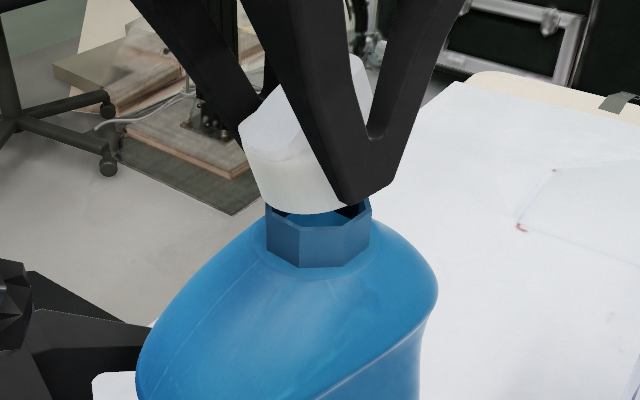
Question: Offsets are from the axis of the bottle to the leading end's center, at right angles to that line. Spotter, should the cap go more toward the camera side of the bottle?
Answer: Yes
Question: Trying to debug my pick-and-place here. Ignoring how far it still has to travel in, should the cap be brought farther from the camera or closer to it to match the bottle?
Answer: Closer
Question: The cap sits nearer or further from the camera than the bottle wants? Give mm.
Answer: Further, 4.6 mm.
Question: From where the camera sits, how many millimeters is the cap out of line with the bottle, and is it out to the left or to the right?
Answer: 1.1 mm, to the right
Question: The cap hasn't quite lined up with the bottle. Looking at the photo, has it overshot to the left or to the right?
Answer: It has overshot to the right.
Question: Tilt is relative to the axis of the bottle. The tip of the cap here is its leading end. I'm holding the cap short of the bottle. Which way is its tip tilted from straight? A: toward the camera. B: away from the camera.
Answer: B
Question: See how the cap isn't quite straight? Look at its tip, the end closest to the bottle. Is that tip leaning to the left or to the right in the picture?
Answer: Right
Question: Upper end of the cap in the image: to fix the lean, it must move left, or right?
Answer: right
